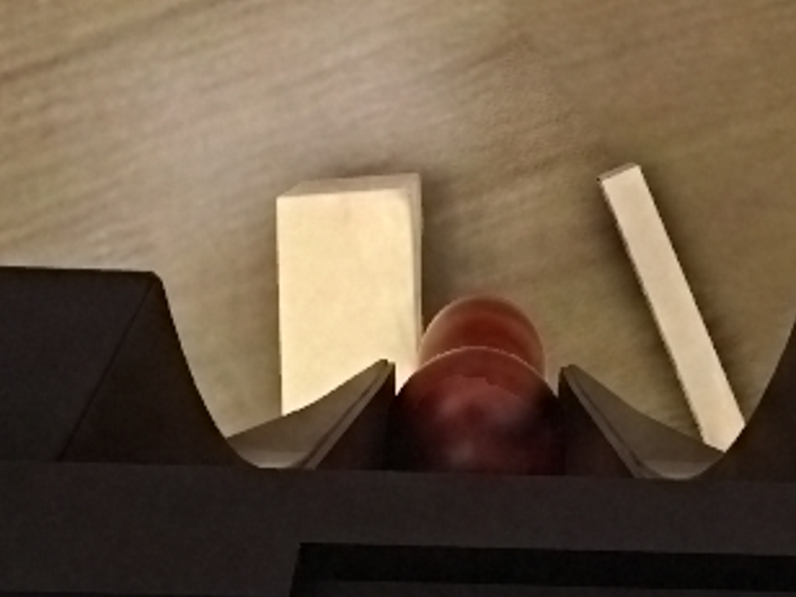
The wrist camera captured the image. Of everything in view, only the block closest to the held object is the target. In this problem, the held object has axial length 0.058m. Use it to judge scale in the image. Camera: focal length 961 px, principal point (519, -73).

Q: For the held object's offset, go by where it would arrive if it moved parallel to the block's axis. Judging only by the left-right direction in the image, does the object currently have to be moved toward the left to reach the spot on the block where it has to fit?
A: Yes
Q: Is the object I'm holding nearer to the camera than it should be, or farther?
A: It's nearer than it should be.
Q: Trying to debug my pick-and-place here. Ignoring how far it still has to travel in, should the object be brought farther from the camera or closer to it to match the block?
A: Farther
